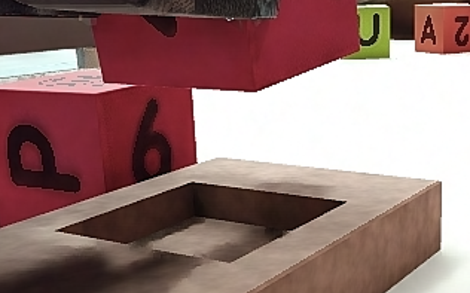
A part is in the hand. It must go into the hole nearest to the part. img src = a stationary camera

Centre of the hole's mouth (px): (207, 215)
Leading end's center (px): (235, 67)
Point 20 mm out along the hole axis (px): (202, 142)
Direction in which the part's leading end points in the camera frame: [0.08, 0.92, 0.39]
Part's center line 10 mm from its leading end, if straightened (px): (233, 29)
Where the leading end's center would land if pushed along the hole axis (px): (244, 198)

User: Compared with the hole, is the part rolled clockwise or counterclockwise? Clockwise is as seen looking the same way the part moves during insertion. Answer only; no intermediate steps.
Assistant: Clockwise

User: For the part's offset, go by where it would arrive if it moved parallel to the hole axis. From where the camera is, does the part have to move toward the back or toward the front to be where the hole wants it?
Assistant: front

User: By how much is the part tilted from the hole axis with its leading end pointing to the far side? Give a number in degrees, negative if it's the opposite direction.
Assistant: +4

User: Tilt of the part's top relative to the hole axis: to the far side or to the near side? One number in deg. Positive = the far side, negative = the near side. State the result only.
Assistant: -4

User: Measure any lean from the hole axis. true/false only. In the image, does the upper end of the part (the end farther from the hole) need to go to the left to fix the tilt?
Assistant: false

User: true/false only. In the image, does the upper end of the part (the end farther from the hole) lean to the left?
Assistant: true
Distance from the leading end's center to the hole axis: 18.6 mm
